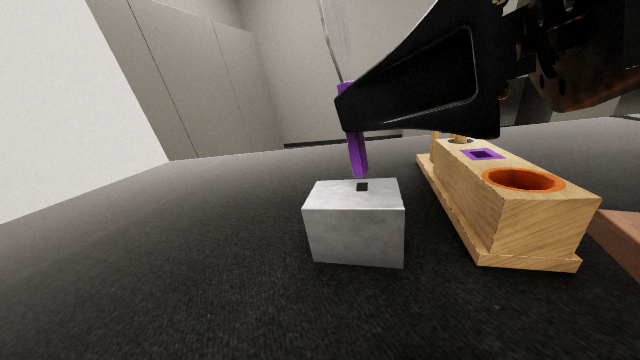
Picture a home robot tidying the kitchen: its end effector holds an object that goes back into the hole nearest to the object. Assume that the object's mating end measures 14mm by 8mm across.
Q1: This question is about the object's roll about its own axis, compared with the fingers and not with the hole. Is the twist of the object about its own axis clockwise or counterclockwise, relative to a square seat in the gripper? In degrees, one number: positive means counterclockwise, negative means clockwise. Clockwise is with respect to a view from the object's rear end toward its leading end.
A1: 6
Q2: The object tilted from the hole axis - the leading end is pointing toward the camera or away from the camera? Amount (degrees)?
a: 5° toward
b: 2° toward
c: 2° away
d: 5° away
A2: b
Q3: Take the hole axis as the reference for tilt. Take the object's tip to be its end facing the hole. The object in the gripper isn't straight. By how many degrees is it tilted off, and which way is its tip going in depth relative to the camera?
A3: 2°, tip toward the camera
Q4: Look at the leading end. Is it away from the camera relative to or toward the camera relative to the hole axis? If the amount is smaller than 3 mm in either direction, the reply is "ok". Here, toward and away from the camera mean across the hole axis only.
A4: ok
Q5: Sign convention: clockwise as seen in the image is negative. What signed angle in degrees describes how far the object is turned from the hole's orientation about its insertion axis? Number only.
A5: -15
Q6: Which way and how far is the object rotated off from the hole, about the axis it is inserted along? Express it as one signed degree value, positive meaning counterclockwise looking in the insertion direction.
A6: -15°
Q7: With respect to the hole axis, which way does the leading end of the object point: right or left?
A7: Right
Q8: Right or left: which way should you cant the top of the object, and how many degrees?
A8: Right, 4 degrees
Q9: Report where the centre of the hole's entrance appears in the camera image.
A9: [361, 186]
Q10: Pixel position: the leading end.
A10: [361, 173]
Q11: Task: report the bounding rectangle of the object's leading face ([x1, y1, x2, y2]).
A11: [352, 169, 369, 177]
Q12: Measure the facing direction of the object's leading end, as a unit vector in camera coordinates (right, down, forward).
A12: [0.23, 0.90, 0.36]
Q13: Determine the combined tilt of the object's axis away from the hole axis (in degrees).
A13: 5°
